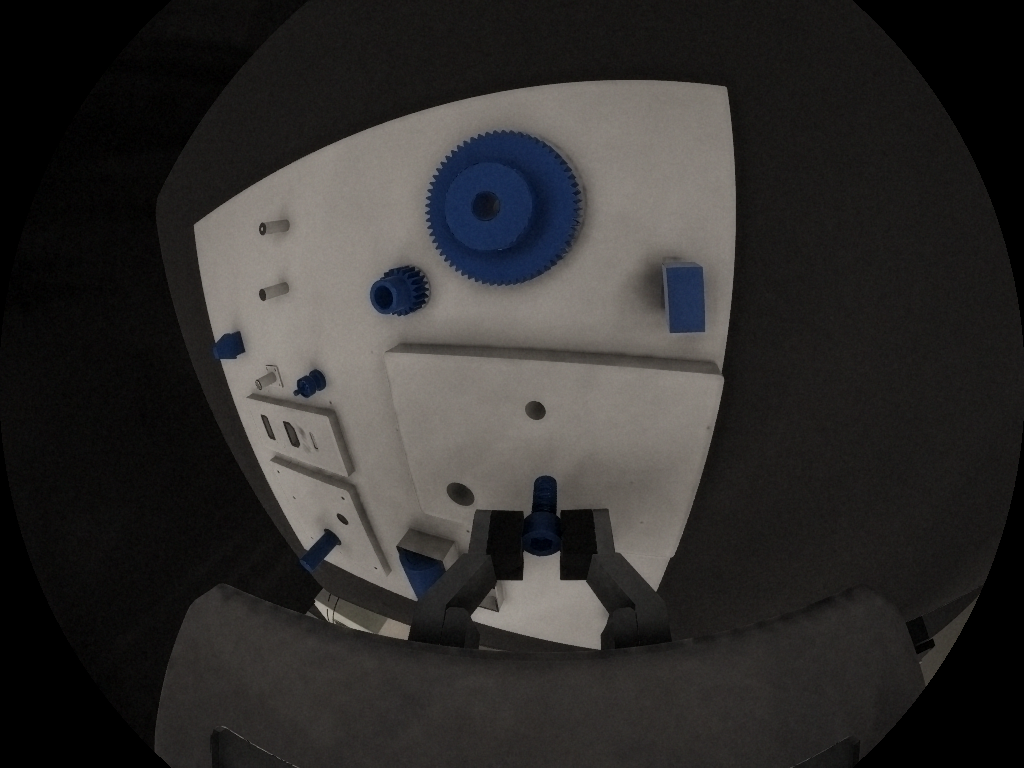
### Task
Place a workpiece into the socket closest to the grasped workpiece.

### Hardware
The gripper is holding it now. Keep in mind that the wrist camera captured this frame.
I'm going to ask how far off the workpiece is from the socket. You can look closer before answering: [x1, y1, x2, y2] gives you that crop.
[460, 370, 640, 550]
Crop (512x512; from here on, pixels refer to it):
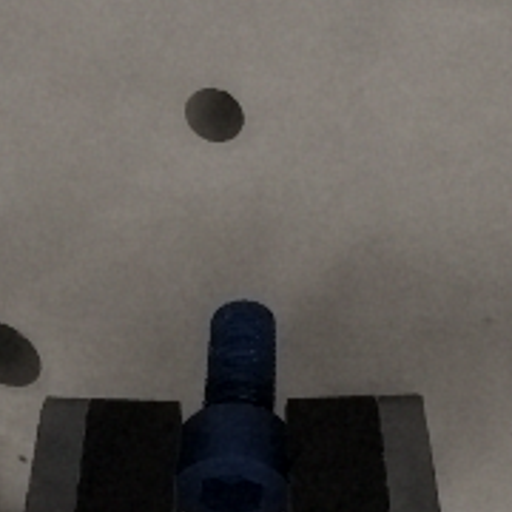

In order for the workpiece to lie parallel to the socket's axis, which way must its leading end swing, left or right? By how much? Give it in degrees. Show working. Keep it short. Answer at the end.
Leading end at [243, 321]
20 mm back along its center line: [235, 436]
If it were straight, that would be at [198, 431]
The difference has a component of 34.3 px right
At about 8.86 px/mm, that's 34.3 / 8.86 = 3.9 mm
Its back end leans asin(3.9 / 20) = 11° that way, so its leading end points left
Final answer: 11° right

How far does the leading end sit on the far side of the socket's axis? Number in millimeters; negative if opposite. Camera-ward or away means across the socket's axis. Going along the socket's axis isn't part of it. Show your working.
Leading end at [243, 321], socket at [213, 115]
Gap along the axis ≈ 30.3 mm
Pushed straight in, it lands at [291, 194]
Its miss has a component of 39.0 px away from the camera
Scale that way ≈ 5.57 px/mm
Offset = 39.0 / 5.57 = 7.0 mm
Final answer: 7.0

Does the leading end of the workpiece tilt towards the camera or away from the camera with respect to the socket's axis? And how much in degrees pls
4° away

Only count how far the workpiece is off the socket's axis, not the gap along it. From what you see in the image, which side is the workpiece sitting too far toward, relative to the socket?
The right

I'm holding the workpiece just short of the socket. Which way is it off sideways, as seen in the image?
Right.

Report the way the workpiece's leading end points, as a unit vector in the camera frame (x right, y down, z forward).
[0.12, -0.42, 0.90]
